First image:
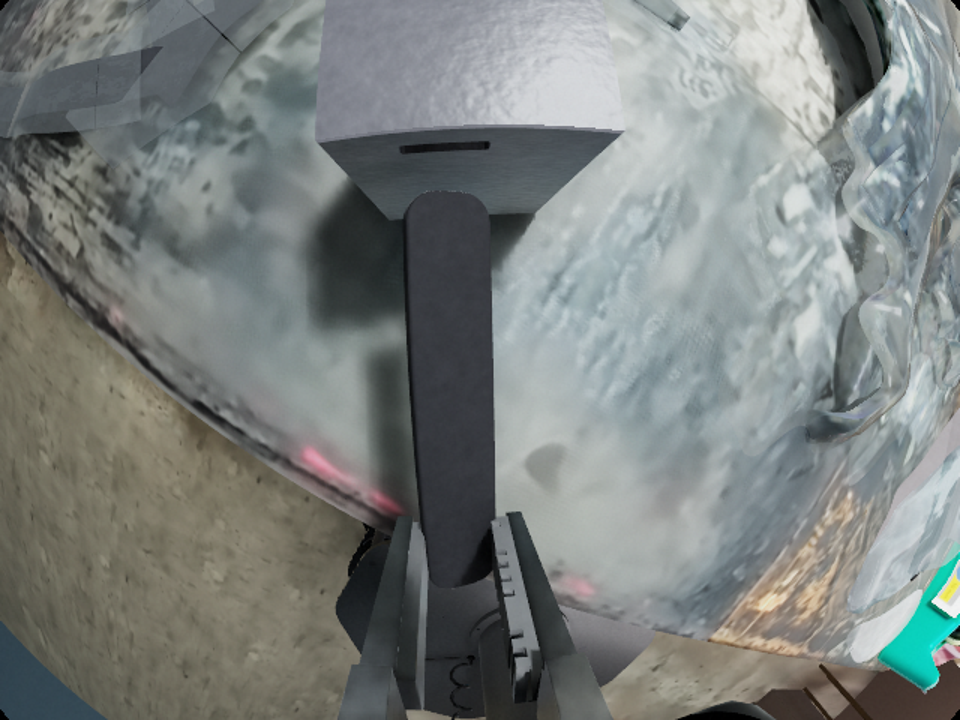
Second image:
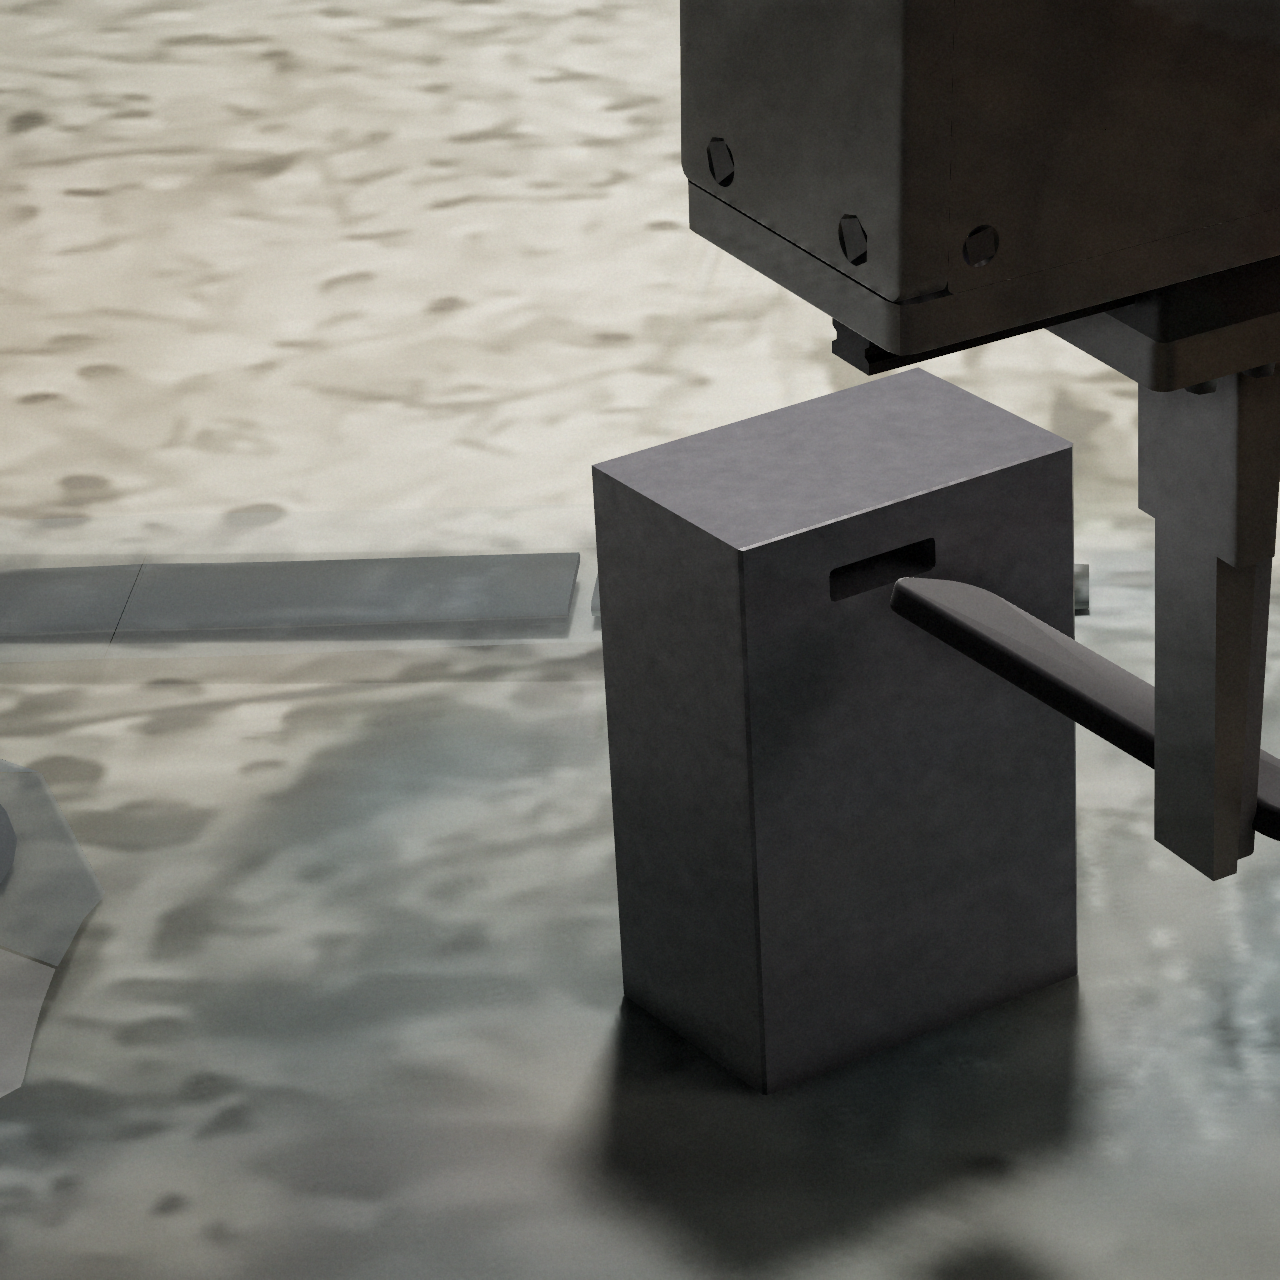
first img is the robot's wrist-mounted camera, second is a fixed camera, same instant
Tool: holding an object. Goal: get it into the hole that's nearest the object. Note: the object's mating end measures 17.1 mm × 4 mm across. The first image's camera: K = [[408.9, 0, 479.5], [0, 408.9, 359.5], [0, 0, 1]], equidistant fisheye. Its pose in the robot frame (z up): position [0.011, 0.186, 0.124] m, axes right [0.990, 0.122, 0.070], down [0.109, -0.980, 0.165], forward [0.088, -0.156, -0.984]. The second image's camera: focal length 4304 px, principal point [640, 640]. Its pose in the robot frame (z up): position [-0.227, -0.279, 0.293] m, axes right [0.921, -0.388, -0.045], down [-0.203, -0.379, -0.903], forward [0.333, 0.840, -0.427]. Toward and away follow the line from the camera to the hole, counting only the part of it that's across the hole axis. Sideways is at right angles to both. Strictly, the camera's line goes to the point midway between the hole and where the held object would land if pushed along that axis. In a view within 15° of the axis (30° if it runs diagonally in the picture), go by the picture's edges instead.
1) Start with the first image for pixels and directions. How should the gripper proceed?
Twist the object 20 deg counterclockwise, as seen from its tail end. Then guide it straight in.
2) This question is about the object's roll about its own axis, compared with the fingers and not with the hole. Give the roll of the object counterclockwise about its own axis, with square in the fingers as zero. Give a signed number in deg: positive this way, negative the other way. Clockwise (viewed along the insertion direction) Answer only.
-19
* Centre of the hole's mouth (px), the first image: [444, 147]
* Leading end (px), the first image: [446, 192]
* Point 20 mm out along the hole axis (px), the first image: [449, 243]
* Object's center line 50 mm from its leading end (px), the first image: [453, 441]
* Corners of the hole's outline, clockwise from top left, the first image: [397, 146], [491, 141], [489, 149], [400, 154]
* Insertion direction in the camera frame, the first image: [-0.05, -0.98, -0.17]
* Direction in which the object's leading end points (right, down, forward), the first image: [-0.02, -0.99, -0.17]
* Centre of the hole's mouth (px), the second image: [882, 569]
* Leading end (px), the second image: [924, 590]
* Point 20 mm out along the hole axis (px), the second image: [969, 617]
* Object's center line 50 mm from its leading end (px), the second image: [1145, 722]
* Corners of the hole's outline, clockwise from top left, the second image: [829, 570], [935, 536], [935, 568], [830, 603]
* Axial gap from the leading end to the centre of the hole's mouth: 1.0 cm
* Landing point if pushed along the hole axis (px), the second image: [882, 567]
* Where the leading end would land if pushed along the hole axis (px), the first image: [444, 146]
